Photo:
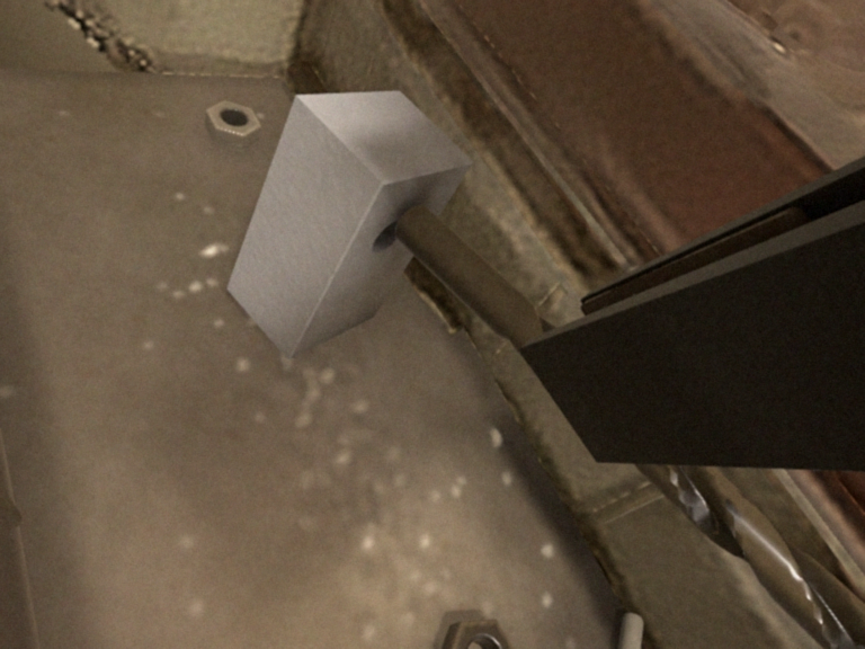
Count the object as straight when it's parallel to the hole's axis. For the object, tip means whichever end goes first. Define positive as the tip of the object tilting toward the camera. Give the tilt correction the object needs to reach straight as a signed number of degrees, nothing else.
7
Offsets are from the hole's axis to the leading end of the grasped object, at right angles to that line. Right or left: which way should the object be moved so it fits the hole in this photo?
left
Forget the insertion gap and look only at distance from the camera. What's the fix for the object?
Move it away from the camera.
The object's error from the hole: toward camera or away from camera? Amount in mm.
Toward camera, 2.6 mm.
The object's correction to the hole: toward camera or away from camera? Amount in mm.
Away from camera, 2.6 mm.
